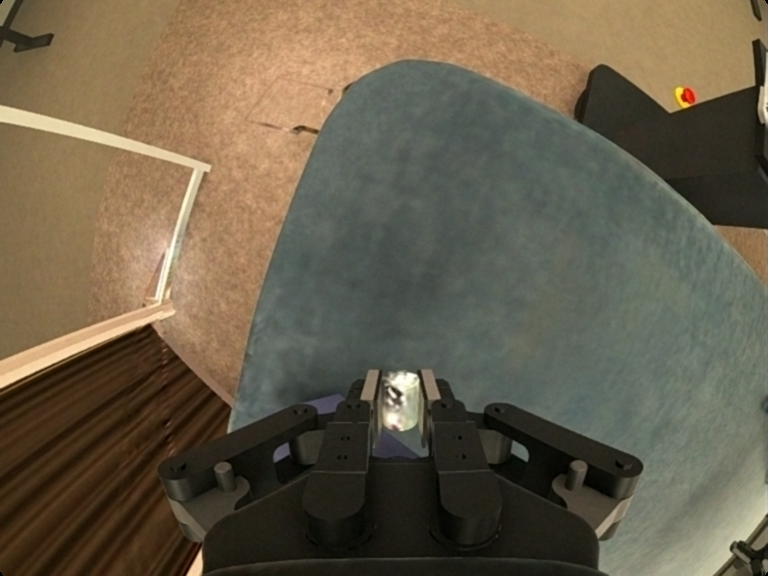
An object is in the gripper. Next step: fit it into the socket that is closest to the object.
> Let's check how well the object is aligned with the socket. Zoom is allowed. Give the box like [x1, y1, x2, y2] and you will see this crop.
[290, 360, 450, 520]
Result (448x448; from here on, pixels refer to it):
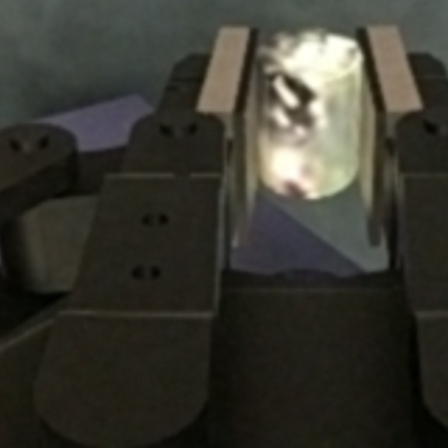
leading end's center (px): [308, 167]
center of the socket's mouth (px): [305, 298]
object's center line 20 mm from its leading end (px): [309, 68]
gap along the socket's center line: 30.6 mm
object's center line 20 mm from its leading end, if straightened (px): [318, 63]
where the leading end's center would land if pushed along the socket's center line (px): [294, 300]

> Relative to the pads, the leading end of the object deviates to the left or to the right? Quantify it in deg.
0 degrees

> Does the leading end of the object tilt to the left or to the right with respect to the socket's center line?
right

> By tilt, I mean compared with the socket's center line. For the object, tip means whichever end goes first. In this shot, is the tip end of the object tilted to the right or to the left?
It's tilted to the right.

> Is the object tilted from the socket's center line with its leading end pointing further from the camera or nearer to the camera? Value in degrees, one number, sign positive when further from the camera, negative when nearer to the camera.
5

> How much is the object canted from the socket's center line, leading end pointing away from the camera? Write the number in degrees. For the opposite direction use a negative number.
5
